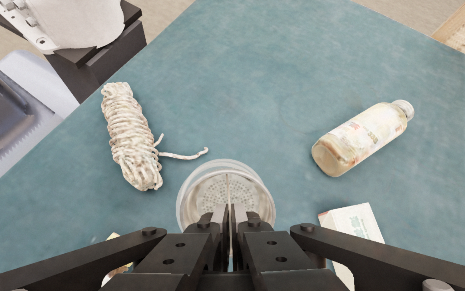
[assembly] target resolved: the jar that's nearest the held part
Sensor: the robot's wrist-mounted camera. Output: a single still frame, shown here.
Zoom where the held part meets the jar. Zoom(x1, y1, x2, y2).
zoom(160, 131, 320, 291)
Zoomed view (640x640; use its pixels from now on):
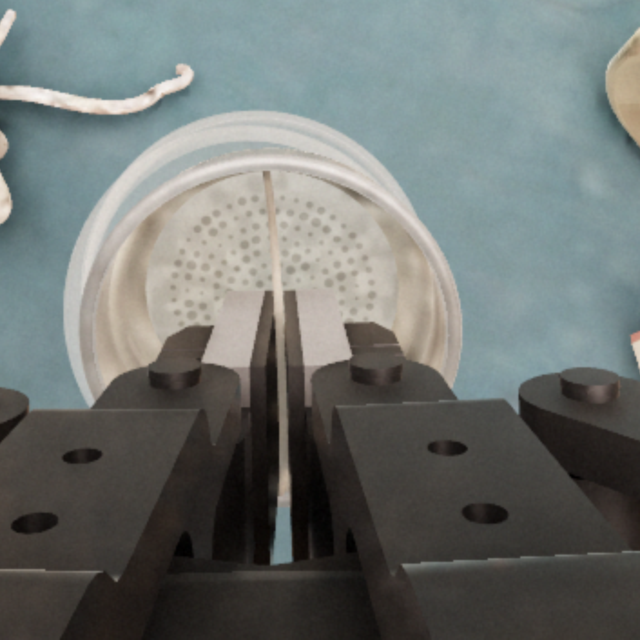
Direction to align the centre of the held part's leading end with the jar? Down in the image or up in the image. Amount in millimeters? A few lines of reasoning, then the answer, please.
Leading end at (272, 289), jar at (262, 271)
Gap along the axis ≈ 15.3 mm
Pushed straight in, it lands at (262, 310)
Its miss has a component of 39.2 px down in the image
Scale that way ≈ 6.13 px/mm
Offset = 39.2 / 6.13 = 6.4 mm
Answer: up, 6.4 mm
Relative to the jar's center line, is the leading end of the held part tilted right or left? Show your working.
Leading end at (272, 289)
10 mm back along its center line: (271, 321)
If it were straight, that would be at (280, 273)
The difference has a component of 7.1 px left
At about 7.12 px/mm, that's 7.1 / 7.12 = 1.0 mm
Its top leans asin(1.0 / 10) = 6° that way, so its leading end points right
Answer: right
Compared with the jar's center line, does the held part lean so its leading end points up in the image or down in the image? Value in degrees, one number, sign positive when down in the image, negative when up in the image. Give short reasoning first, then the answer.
Leading end at (272, 289)
10 mm back along its center line: (271, 321)
If it were straight, that would be at (280, 273)
The difference has a component of 44.6 px down in the image
At about 7.22 px/mm, that's 44.6 / 7.22 = 6.2 mm
Its top leans asin(6.2 / 10) = 38° that way, so its leading end points up in the image
Answer: -38
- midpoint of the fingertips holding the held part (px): (282, 381)
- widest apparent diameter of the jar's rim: 324 px
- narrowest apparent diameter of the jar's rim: 312 px
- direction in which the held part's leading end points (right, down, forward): [0.00, -0.22, 0.98]
